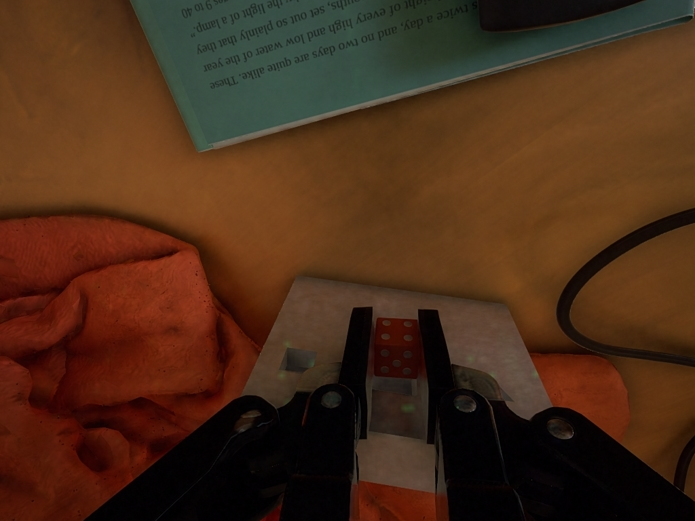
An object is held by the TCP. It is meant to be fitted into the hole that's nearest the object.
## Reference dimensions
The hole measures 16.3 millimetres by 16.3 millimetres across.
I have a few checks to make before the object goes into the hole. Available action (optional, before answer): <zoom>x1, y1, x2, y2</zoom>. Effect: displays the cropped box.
<zoom>340, 320, 440, 420</zoom>
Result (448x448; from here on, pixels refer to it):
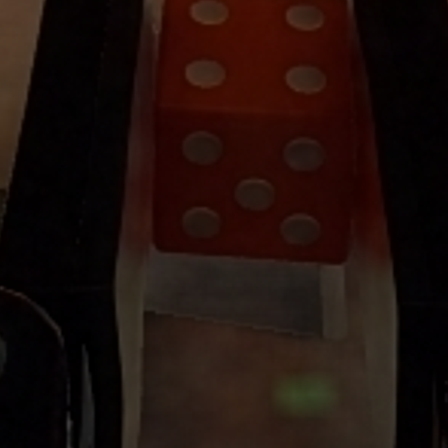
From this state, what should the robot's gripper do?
Tilt the object's rear end 7 deg right, pivoting on its leading end. Move the object 1.7 mm towards the camera. Then guide it straight in.
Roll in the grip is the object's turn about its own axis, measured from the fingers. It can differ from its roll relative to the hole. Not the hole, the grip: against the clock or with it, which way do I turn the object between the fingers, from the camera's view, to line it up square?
against
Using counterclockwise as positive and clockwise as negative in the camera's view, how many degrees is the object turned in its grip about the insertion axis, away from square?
-2°
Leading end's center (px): [251, 194]
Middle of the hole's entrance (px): [240, 245]
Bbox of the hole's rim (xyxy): [131, 159, 348, 342]
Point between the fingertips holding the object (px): [250, 48]
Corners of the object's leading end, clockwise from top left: [164, 125], [343, 136], [349, 271], [151, 257]
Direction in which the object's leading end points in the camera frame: [0.04, 0.88, 0.47]
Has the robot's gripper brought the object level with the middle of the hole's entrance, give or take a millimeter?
No
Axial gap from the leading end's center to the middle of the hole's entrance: 4.0 mm
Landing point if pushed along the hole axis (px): [244, 231]
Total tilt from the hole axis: 7 deg
